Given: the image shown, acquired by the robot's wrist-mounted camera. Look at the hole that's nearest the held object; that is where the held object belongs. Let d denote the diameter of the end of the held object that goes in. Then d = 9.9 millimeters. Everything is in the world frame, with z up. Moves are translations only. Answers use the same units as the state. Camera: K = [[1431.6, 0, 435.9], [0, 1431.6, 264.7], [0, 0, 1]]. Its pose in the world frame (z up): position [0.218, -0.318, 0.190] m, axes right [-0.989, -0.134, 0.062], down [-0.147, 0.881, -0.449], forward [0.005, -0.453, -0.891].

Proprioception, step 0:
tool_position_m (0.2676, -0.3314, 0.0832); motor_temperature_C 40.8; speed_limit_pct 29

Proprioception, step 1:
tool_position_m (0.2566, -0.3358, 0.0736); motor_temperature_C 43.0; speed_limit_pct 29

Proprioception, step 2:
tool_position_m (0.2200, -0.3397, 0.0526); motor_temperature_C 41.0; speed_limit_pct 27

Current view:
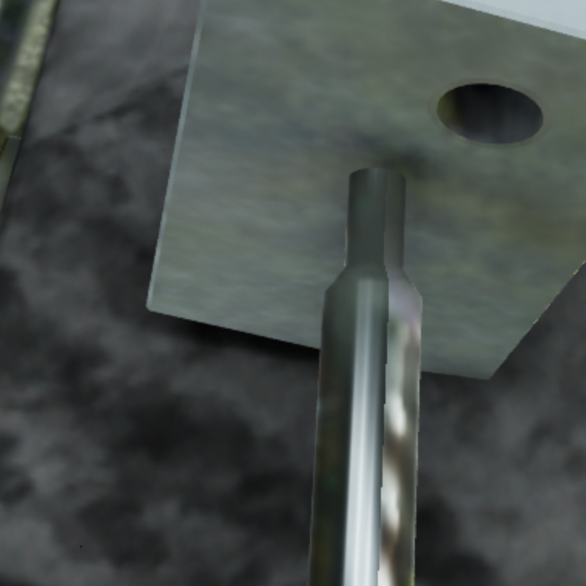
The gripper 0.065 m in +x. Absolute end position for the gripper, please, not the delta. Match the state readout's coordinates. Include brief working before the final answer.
Now at (0.2200, -0.3397, 0.0526)
Move by (0.0650, 0.0000, 0.0000)
x: 0.2200 + 0.0650 = 0.2850
y: -0.3397 + 0.0000 = -0.3397
z: 0.0526 + 0.0000 = 0.0526
Answer: (0.2850, -0.3397, 0.0526)
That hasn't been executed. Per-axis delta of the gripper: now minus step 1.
(-0.0366, -0.0039, -0.0210)
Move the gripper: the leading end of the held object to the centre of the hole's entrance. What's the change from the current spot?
(-0.0104, -0.0033, 0.0101)
